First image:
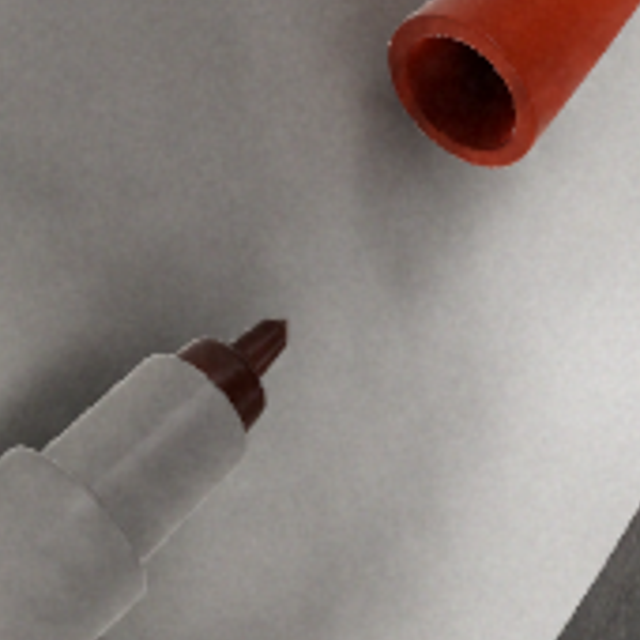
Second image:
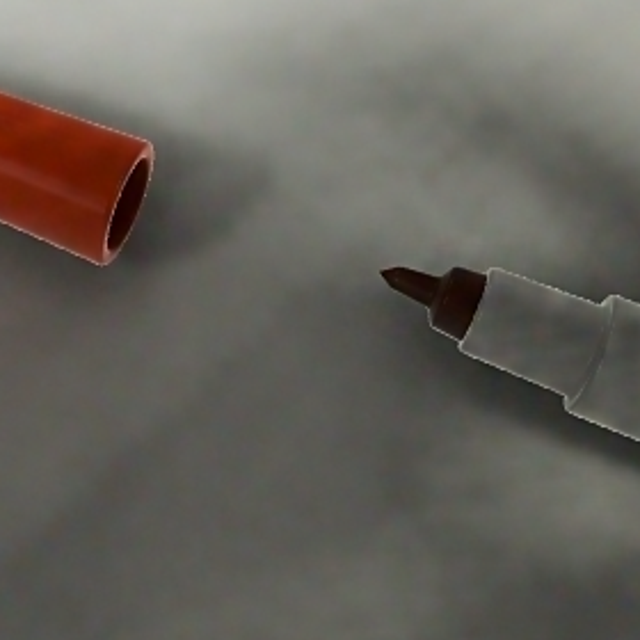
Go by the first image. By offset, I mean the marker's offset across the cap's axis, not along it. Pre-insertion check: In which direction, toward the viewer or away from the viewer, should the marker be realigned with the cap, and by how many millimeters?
Toward the viewer, 3 mm

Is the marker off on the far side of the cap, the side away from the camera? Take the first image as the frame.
Yes

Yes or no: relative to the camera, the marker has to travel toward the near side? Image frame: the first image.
Yes

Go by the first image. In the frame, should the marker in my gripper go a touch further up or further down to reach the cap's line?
up
